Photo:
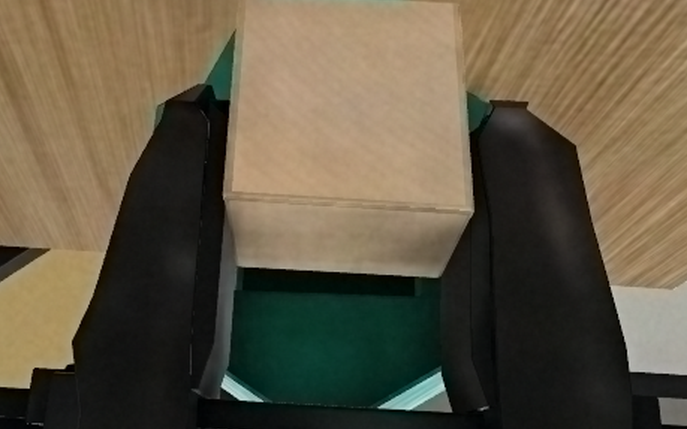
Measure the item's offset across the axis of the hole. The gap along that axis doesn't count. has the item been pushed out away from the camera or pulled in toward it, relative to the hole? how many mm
pulled in toward the camera, 3 mm
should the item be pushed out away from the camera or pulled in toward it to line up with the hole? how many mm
pushed out away from the camera, 3 mm
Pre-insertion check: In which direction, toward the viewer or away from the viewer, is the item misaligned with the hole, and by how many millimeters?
Toward the viewer, 3 mm
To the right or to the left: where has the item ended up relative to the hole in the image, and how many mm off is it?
To the right, 2 mm
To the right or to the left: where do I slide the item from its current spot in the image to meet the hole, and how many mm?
To the left, 2 mm
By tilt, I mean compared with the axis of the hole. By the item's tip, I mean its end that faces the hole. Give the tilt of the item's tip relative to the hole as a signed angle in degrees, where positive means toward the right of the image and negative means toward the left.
-4°
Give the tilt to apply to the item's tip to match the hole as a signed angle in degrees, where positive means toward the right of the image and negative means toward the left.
+4°
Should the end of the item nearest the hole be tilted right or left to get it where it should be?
right
